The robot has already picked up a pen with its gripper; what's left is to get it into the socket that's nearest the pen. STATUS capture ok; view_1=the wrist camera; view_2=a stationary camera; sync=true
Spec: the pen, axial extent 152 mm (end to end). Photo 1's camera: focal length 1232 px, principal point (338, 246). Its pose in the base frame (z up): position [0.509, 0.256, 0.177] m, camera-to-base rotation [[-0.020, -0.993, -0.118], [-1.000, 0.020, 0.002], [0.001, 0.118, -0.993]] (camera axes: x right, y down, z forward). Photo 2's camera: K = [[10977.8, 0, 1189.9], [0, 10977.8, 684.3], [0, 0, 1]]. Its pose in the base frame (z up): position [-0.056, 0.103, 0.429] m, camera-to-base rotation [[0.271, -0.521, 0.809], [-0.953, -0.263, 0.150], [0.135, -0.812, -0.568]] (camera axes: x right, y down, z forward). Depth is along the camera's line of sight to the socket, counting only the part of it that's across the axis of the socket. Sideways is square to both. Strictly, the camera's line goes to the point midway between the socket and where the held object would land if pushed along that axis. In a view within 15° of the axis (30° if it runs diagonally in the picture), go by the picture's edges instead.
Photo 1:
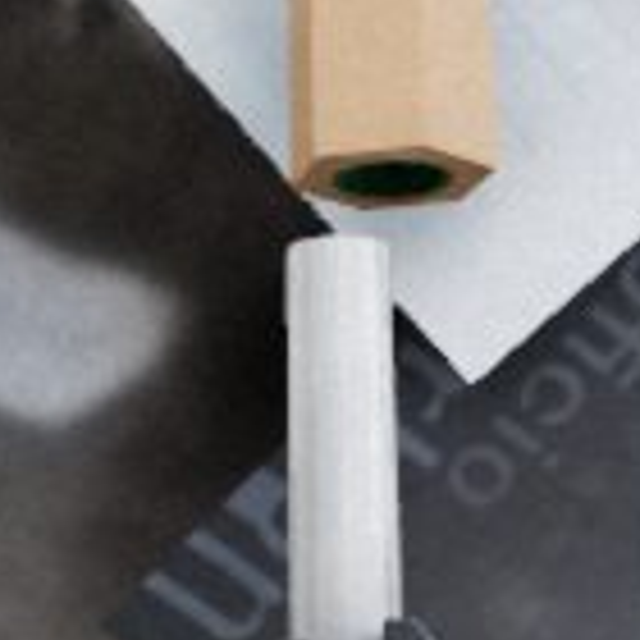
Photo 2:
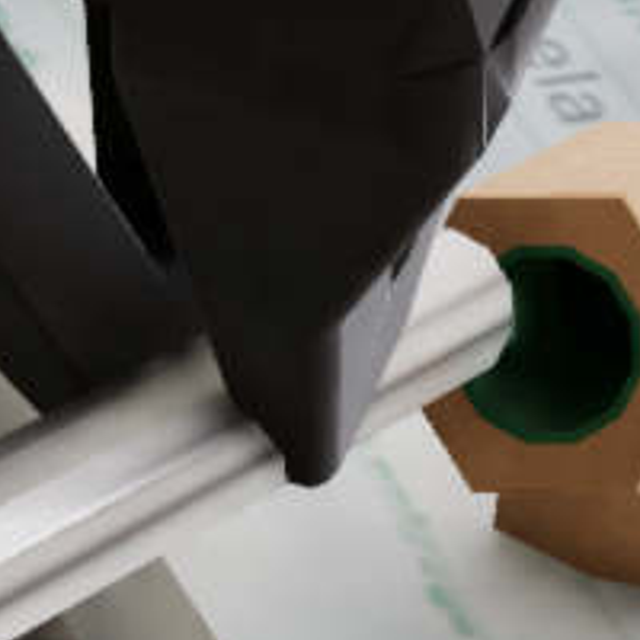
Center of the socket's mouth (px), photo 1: (392, 180)
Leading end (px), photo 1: (338, 249)
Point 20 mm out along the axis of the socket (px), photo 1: (398, 374)
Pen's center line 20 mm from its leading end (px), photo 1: (342, 453)
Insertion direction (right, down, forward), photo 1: [-0.02, -0.96, 0.26]
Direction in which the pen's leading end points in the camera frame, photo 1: [-0.02, -0.96, 0.27]
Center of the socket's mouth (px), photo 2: (546, 344)
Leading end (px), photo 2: (435, 307)
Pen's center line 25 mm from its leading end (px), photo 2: (324, 367)
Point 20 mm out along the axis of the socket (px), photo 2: (461, 393)
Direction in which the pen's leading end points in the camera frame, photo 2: [0.20, -0.17, 0.96]
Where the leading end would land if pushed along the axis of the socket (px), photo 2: (468, 289)
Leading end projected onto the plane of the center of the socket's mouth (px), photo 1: (336, 174)

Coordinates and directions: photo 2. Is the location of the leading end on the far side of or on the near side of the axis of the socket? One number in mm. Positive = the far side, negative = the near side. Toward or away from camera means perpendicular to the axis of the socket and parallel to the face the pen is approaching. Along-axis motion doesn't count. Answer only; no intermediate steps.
2.7

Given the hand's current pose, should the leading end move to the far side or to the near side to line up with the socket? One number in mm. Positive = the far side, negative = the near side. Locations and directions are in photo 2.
-2.7

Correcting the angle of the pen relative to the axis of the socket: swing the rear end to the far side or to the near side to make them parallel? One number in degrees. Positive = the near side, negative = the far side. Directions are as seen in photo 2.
0

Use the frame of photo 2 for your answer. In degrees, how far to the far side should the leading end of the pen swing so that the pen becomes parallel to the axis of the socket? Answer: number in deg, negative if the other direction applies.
0

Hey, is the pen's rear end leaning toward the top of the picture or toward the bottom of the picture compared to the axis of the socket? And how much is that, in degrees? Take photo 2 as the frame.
0°
